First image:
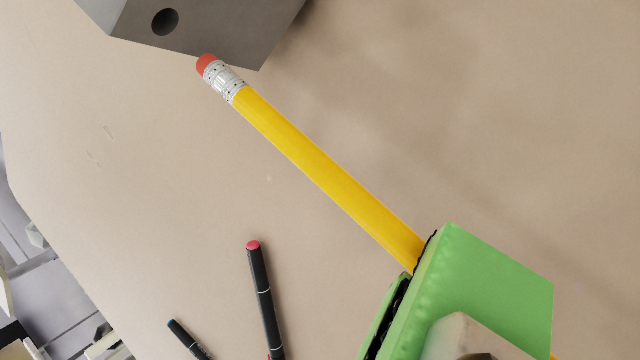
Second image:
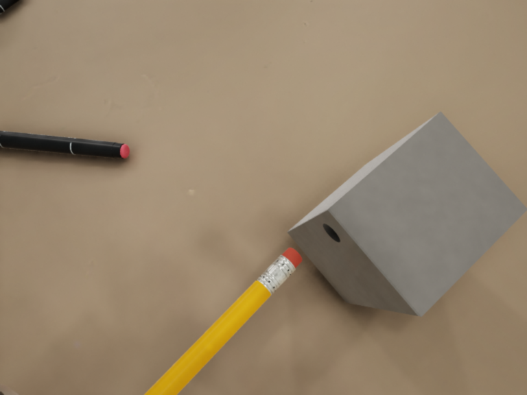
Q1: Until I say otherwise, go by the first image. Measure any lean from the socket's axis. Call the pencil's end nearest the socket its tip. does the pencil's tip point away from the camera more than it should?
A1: yes

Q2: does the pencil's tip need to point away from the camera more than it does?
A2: no

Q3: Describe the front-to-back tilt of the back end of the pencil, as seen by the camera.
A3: Leaning toward the camera

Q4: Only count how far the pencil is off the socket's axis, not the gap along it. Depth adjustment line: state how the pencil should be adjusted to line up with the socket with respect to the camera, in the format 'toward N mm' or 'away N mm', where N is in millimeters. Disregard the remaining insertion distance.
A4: toward 5.2 mm
